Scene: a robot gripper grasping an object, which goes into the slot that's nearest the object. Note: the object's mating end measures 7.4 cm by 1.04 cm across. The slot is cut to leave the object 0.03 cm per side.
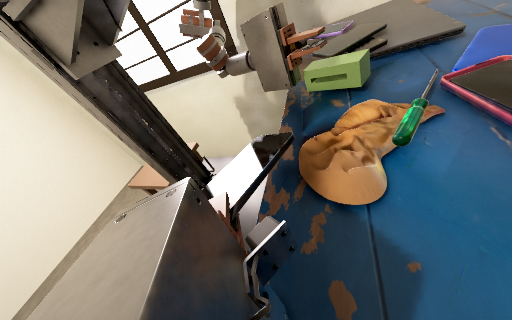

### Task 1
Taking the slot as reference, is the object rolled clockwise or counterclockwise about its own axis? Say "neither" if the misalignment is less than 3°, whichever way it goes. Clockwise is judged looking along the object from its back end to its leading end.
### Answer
Counterclockwise
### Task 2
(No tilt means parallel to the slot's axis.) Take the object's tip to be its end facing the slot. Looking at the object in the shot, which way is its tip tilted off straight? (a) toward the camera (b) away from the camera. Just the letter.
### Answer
b
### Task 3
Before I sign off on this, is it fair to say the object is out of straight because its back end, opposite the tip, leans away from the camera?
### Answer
No
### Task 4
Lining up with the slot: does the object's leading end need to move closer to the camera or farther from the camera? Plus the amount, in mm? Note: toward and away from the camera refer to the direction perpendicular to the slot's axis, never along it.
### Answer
0 mm
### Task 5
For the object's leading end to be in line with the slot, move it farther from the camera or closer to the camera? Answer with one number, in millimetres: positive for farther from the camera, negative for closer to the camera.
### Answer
0
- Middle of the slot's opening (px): (327, 78)
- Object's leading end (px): (276, 136)
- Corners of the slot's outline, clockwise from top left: (310, 78), (346, 73), (347, 79), (311, 83)
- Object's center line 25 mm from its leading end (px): (268, 144)
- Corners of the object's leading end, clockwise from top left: (260, 135), (292, 131), (294, 137), (262, 140)
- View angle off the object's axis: 43°
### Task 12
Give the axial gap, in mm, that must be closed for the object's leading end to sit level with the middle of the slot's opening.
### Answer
Can't tell exactly at this size: roughly 171 to 213 mm. A closer look would help.
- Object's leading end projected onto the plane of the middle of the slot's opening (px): (327, 79)
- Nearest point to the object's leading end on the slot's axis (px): (275, 136)
